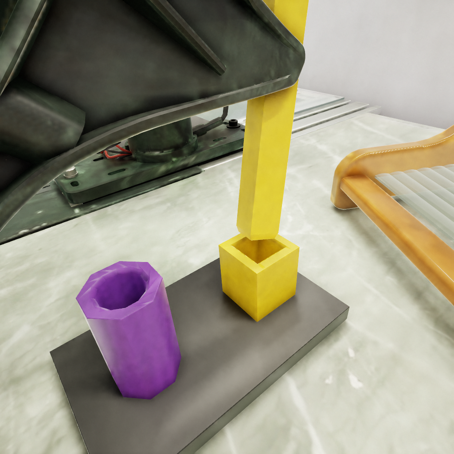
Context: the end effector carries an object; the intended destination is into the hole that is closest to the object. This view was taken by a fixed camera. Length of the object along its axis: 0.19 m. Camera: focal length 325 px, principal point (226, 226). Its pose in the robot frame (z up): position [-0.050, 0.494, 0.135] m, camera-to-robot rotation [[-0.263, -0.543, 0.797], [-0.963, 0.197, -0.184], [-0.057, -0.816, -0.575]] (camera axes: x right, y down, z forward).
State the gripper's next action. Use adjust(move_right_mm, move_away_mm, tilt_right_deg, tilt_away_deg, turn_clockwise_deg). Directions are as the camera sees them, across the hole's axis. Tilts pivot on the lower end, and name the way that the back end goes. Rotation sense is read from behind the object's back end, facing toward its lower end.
adjust(0.9, -1.8, -6, -19, -14)
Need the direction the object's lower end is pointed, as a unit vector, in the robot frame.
[-0.26, 0.21, -0.94]
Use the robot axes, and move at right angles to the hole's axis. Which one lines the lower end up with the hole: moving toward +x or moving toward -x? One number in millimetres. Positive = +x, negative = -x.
-2
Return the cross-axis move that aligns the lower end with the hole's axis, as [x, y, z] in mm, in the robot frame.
[-2.0, -0.3, 0.0]
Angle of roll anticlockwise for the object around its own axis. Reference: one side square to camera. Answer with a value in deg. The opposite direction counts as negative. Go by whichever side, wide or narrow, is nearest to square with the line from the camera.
+32
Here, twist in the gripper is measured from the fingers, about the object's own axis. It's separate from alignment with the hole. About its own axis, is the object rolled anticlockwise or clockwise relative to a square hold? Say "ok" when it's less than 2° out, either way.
clockwise
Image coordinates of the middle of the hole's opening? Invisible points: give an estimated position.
(258, 245)
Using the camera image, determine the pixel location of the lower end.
(256, 235)
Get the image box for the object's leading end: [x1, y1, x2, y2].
[236, 229, 276, 241]
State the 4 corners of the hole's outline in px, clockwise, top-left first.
(231, 244), (259, 230), (285, 246), (257, 263)
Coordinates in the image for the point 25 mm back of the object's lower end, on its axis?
(262, 179)
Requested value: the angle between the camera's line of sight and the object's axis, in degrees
72
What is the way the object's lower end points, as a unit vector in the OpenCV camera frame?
[-0.08, 0.95, 0.29]
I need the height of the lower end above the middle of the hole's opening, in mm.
4
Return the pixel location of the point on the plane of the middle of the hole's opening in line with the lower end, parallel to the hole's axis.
(256, 243)
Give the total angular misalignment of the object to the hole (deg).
20
